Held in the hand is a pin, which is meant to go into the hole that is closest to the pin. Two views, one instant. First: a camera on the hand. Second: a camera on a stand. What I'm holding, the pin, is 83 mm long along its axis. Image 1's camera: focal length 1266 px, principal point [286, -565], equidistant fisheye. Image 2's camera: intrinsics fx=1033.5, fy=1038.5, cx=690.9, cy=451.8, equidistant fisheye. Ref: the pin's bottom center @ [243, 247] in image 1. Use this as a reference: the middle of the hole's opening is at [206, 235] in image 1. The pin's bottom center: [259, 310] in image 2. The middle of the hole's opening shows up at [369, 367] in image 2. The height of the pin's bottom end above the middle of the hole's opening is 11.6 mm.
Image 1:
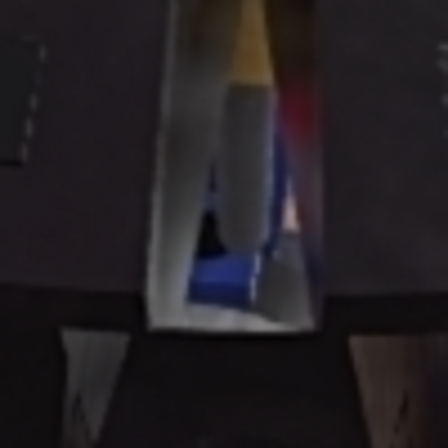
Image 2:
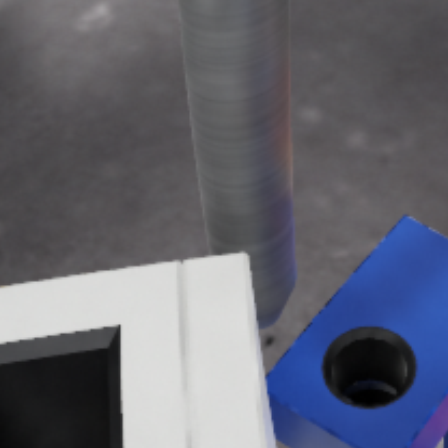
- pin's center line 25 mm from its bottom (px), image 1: [244, 157]
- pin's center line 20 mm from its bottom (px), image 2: [243, 153]
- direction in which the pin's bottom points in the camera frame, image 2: [-0.28, 0.44, 0.85]
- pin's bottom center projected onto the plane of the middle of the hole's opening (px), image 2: [269, 380]
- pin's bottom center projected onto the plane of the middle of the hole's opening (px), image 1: [243, 281]
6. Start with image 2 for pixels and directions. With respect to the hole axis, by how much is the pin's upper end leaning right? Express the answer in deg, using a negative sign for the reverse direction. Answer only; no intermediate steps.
1
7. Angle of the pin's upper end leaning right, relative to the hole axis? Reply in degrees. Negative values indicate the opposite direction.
1
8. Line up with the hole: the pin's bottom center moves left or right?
right
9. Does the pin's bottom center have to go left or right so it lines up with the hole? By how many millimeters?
9.9 mm right
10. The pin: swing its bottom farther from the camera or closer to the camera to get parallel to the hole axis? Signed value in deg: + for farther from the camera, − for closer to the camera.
-1
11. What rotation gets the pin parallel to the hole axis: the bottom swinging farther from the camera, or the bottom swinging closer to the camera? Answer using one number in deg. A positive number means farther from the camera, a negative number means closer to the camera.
-1
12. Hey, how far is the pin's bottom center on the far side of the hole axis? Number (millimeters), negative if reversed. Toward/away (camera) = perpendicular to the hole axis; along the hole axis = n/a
-0.6
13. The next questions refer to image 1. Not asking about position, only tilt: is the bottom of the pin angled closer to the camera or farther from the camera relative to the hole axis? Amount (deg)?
1° closer
